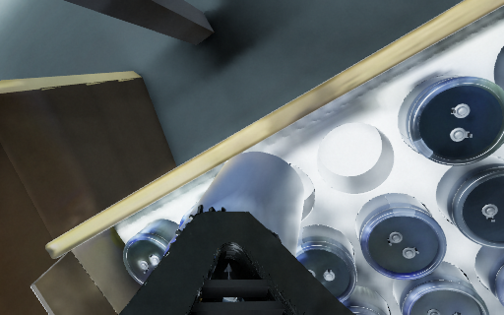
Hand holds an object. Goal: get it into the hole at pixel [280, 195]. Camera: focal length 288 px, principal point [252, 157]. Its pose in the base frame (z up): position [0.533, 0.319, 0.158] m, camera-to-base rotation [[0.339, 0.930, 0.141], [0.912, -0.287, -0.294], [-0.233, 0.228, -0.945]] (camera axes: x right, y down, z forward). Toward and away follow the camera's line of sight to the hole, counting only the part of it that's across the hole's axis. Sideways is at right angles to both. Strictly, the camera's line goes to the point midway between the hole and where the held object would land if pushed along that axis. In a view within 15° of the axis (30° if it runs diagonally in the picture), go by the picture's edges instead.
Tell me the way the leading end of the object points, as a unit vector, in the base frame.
[-0.21, 0.09, -0.97]
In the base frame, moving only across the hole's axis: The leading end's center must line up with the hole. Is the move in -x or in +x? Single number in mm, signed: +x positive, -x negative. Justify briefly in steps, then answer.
Move right ≈ 10.1 mm, along [0.69, 0.72, 0.00]
Move away from the camera ≈ 15.1 mm, along [0.72, -0.69, 0.00]
x: 10.1 × 0.69 + 15.1 × 0.72 = 17.8 mm
=> 17.8
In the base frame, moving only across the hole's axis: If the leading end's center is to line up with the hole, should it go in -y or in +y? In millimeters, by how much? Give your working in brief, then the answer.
Move right ≈ 10.1 mm, along [0.69, 0.72, 0.00]
Move away from the camera ≈ 15.1 mm, along [0.72, -0.69, 0.00]
y: 10.1 × 0.72 + 15.1 × -0.69 = -3.1 mm
=> -y, 3.1 mm
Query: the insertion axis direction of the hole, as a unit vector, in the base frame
[0.00, 0.00, -1.00]
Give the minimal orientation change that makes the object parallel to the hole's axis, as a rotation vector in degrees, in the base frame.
[-5, -12, 0]
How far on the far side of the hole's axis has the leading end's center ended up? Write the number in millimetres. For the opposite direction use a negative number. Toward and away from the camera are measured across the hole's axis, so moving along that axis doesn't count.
-15.1
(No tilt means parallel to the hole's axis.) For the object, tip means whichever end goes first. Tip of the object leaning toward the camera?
Yes
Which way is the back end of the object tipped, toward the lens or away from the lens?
Away from the lens
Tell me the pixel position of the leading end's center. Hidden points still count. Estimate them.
[260, 190]
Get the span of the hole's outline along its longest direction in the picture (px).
68 px
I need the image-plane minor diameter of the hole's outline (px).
62 px
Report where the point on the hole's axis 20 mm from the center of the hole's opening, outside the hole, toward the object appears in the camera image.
[275, 208]
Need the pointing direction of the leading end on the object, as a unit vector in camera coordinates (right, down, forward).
[0.24, -0.44, 0.86]
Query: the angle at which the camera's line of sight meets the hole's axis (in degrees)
22 degrees
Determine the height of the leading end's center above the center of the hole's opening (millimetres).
42.4 mm
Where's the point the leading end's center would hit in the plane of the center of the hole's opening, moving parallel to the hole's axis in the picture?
[275, 165]
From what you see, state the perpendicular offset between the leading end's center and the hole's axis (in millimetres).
18.1 mm
